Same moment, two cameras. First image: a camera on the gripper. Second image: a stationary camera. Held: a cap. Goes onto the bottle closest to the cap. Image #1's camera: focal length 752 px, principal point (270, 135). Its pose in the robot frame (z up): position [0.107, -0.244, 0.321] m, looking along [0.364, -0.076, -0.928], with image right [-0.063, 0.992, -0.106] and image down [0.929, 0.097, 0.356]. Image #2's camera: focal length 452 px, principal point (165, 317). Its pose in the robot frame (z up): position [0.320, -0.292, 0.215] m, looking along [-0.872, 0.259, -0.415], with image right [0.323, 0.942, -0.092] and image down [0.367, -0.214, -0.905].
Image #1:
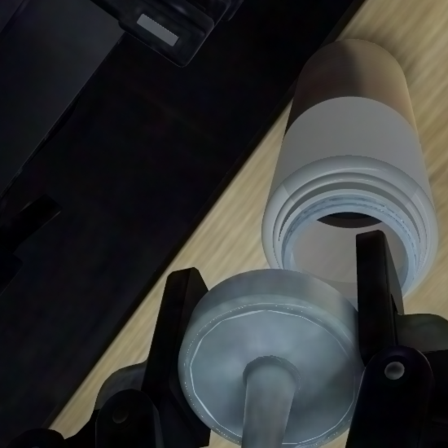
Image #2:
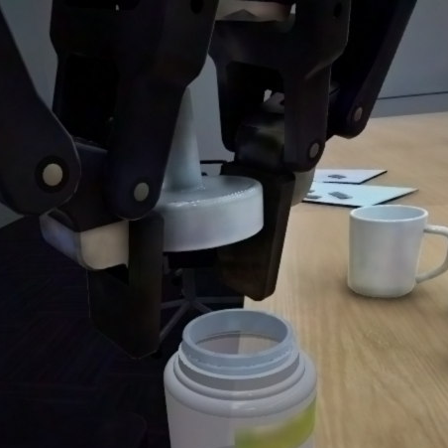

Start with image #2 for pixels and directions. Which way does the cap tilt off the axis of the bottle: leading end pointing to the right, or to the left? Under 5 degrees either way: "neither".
neither

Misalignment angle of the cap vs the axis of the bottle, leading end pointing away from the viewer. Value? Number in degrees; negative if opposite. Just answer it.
0.5

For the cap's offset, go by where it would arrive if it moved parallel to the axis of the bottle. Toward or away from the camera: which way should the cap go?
Away from the camera

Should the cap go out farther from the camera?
Yes
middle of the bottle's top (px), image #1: (348, 264)
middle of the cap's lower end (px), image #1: (277, 347)
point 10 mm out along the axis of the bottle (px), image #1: (348, 286)
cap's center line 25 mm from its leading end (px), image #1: (263, 431)
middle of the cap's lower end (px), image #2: (186, 229)
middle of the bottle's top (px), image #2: (237, 329)
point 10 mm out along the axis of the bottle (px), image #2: (236, 300)
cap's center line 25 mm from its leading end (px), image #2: (178, 127)
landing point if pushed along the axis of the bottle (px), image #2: (195, 343)
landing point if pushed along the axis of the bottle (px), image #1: (290, 265)
